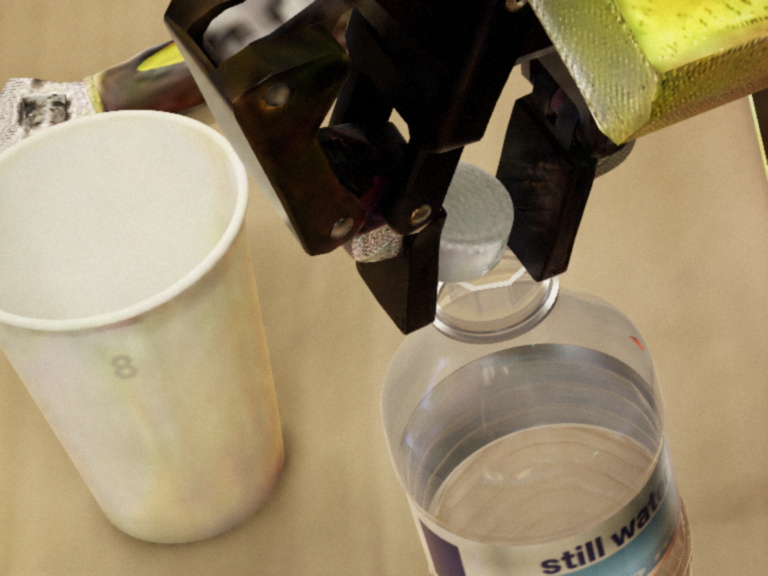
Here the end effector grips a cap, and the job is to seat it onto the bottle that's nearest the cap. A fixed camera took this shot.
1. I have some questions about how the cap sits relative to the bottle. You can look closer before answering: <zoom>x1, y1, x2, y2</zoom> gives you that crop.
<zoom>300, 90, 600, 390</zoom>
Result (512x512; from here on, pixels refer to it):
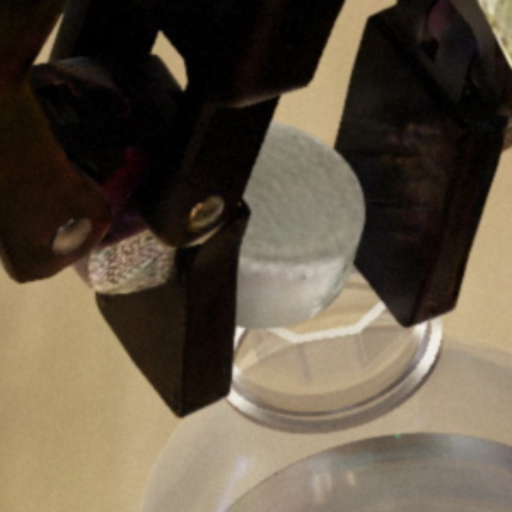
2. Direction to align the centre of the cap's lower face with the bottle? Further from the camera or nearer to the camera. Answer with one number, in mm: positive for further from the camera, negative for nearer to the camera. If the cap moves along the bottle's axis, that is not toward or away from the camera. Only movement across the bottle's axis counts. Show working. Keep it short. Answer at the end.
Lower end at (247, 247), bottle at (322, 283)
Gap along the axis ≈ 11.9 mm
Pushed straight on, it lands at (265, 315)
Its miss has a component of 16.9 px nearer to the camera
Scale that way ≈ 5.48 px/mm
Offset = 16.9 / 5.48 = 3.1 mm
Answer: 3.1
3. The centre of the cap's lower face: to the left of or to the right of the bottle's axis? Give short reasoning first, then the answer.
Lower end at (247, 247), bottle at (322, 283)
Gap along the axis ≈ 11.9 mm
Pushed straight on, it lands at (265, 315)
Its miss has a component of 63.0 px to the left
Scale that way ≈ 7.95 px/mm
Offset = 63.0 / 7.95 = 7.9 mm
Answer: left
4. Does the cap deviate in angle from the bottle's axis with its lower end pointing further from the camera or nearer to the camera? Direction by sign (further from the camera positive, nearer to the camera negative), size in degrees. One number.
9
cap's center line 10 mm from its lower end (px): (256, 195)
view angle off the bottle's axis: 47°
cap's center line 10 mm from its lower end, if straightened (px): (232, 189)
